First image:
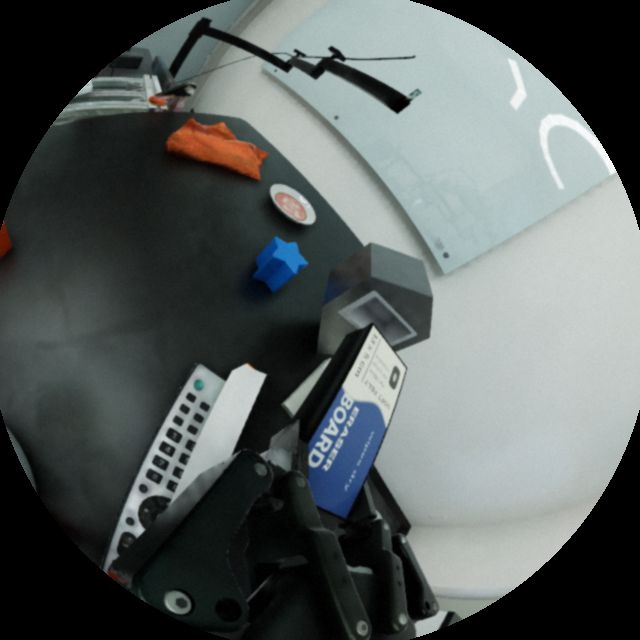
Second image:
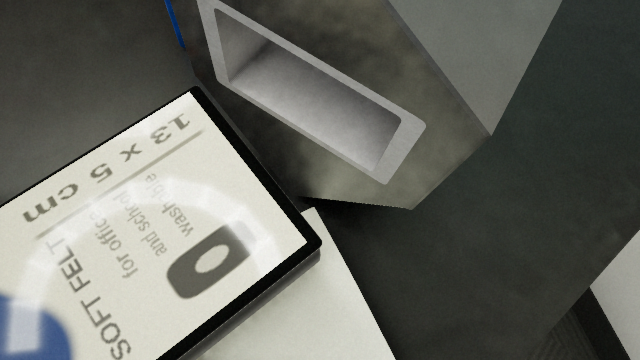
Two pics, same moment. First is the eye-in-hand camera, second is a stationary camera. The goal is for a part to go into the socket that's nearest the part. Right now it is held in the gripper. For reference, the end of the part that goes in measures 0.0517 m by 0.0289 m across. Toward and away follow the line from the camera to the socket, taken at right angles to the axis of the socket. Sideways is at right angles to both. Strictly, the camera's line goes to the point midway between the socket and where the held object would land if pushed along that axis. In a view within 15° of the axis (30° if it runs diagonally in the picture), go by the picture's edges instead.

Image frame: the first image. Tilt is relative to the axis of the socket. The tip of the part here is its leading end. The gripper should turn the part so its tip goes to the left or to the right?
So the tip goes to the left.

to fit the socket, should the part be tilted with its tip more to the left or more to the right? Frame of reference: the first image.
left

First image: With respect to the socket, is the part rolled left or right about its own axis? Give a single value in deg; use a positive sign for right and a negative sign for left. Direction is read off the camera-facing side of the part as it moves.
-1

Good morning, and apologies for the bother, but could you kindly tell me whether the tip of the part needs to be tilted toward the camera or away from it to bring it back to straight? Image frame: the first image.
Toward

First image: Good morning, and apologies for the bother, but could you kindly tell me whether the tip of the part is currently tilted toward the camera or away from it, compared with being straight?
Away

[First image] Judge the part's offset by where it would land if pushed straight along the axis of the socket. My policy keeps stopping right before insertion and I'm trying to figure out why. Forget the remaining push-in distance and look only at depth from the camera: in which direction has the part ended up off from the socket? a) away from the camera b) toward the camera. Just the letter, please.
a

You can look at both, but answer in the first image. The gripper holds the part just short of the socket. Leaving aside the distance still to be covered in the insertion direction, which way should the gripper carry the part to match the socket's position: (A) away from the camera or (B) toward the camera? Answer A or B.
B
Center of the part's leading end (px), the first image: x=377, y=351
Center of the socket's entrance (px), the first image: x=380, y=323
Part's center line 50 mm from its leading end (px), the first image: x=355, y=399
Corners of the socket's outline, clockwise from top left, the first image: x=344, y=314, x=375, y=296, x=412, y=333, x=383, y=345
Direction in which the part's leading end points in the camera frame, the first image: [0.45, -0.57, 0.69]
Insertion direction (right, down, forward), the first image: [0.17, -0.75, 0.64]
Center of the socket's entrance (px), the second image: x=301, y=98
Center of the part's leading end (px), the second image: x=264, y=176
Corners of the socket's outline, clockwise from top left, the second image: x=213, y=6, x=403, y=119, x=372, y=172, x=228, y=83
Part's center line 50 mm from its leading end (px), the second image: x=95, y=295
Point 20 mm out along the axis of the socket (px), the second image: x=259, y=150
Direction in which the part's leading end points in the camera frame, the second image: [0.79, -0.58, 0.21]
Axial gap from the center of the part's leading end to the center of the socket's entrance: 23.6 mm
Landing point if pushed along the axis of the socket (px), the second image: x=312, y=115
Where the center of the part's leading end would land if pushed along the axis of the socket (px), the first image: x=378, y=328

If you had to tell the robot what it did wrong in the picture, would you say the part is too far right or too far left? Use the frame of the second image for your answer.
I'd say it's too far right.

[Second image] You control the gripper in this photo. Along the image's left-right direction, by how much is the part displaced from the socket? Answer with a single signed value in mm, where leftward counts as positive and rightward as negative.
-5.3 mm
